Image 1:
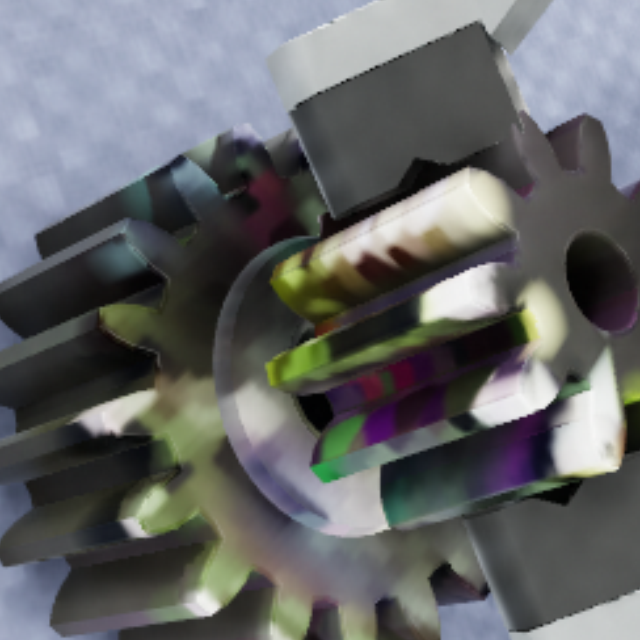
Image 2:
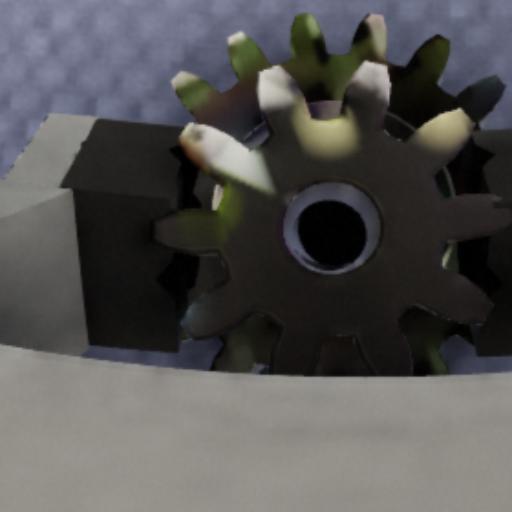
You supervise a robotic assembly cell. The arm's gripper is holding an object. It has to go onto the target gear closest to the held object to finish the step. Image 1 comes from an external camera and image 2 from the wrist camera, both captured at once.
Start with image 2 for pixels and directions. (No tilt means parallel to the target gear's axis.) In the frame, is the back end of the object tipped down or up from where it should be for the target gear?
down
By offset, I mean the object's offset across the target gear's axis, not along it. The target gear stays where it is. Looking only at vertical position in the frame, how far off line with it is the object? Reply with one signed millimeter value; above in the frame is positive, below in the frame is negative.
-2.7 mm
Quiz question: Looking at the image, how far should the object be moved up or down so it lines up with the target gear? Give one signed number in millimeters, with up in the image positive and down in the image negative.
+2.7 mm
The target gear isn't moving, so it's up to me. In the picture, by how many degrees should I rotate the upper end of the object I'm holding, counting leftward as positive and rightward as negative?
3°
